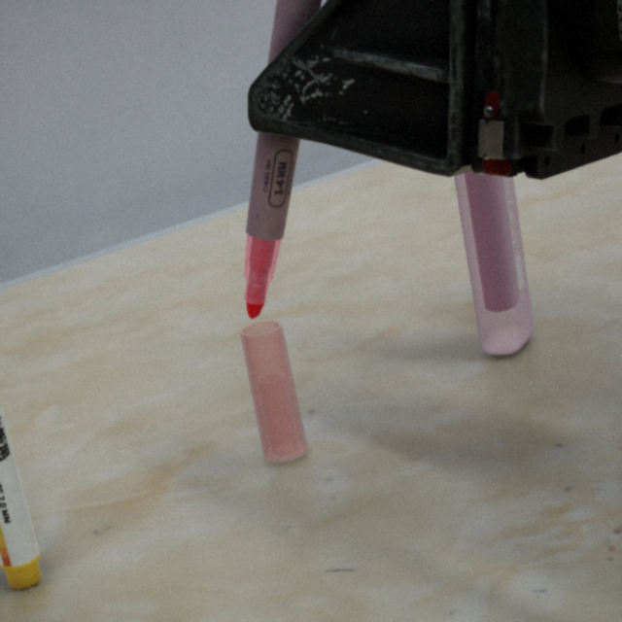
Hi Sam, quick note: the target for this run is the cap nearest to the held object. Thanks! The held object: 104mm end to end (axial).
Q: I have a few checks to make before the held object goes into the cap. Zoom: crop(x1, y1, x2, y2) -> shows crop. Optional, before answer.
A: crop(130, 210, 290, 370)
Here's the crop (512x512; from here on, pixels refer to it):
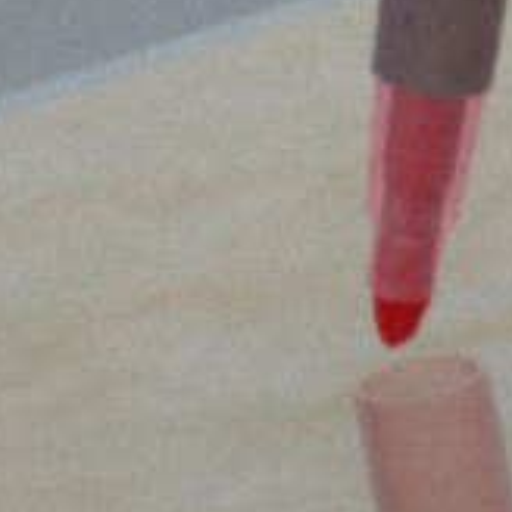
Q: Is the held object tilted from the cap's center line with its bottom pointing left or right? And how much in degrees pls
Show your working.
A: Bottom at x=392, y=346
30 mm back along its center line: x=438, y=38
If it were straight, that would be at x=329, y=35
The difference has a component of 106.2 px right
At about 11.22 px/mm, that's 106.2 / 11.22 = 9.5 mm
Its top leans asin(9.5 / 30) = 18° that way, so its bottom points left
Final answer: Left, 18°
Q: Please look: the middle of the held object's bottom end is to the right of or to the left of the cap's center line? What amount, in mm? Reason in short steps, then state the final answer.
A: Bottom at x=392, y=346, cap at x=419, y=377
Gap along the axis ≈ 3.7 mm
Pushed straight in, it lands at x=399, y=384
Its miss has a component of 20.7 px left
Scale that way ≈ 10.96 px/mm
Offset = 20.7 / 10.96 = 1.9 mm
Final answer: Left, 1.9 mm
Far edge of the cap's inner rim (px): x=415, y=359
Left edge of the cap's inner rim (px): x=361, y=389
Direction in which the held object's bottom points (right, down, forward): [-0.15, 0.92, 0.35]
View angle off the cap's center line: 71°
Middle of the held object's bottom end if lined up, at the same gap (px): x=412, y=340
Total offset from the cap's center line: 2.0 mm
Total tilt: 19°
